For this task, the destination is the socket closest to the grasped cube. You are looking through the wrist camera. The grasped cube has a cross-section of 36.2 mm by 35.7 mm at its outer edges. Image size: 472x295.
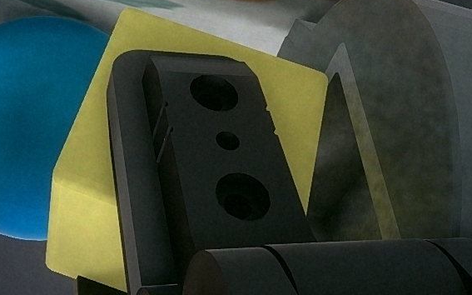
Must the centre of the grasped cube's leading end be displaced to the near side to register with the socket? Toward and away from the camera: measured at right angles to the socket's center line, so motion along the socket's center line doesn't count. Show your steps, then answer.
Leading end at (279, 208), socket at (309, 225)
Gap along the axis ≈ 4.1 mm
Pushed straight in, it lands at (301, 212)
Its miss has a component of 9.5 px to the far side
Scale that way ≈ 2.15 px/mm
Offset = 9.5 / 2.15 = 4.4 mm
So: Yes
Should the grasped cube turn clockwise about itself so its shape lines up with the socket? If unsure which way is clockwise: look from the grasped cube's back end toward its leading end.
No
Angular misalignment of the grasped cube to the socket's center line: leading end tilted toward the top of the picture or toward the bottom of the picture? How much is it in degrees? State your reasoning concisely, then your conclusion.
Leading end at (279, 208)
30 mm back along its center line: (114, 152)
If it were straight, that would be at (107, 177)
The difference has a component of 26.5 px toward the top of the picture
At about 6.07 px/mm, that's 26.5 / 6.07 = 4.4 mm
Its back end leans asin(4.4 / 30) = 8° that way, so its leading end points toward the bottom of the picture
So: Down, 8°
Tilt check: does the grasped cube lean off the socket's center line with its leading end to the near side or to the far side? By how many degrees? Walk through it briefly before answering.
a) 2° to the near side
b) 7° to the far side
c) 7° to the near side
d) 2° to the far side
If it were straight, the grasped cube would be seen about 71° from end-on
It's seen about 78° from end-on
Its back end leans 78 - 71 = 7° to the far side, so its leading end points to the near side
So: c
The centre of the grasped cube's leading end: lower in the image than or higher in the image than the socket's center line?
Higher
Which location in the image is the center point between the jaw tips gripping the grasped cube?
(155, 178)
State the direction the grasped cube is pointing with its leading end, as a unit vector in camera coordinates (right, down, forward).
[0.94, 0.33, 0.08]
